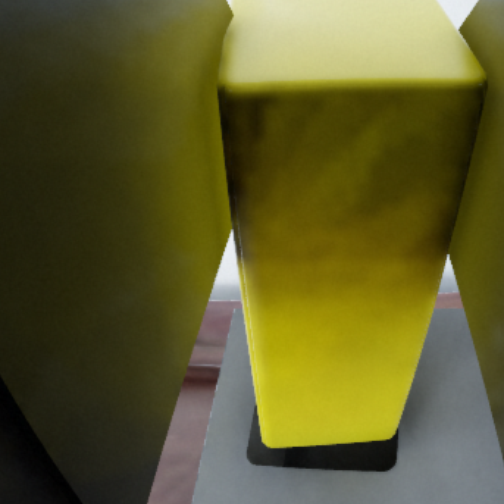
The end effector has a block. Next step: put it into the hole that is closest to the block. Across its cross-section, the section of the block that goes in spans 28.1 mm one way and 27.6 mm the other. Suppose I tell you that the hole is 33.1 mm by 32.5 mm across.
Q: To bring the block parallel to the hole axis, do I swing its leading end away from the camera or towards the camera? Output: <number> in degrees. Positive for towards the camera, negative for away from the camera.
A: 0

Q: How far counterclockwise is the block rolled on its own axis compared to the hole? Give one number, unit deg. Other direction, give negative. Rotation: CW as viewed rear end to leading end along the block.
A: 12

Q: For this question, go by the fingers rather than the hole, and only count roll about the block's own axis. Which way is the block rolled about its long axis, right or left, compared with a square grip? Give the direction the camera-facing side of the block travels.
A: Right

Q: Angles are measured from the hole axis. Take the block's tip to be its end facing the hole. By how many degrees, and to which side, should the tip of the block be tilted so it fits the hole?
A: 11° to the right

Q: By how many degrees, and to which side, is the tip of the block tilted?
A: 11° to the left

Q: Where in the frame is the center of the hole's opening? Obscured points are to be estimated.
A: (326, 399)

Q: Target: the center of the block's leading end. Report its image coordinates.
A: (324, 387)

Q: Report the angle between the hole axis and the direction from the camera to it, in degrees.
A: 27

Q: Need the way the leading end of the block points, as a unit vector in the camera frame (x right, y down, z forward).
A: [-0.03, 0.71, 0.70]

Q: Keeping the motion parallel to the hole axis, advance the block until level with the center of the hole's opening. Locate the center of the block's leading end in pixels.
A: (328, 399)

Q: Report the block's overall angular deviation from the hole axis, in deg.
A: 11
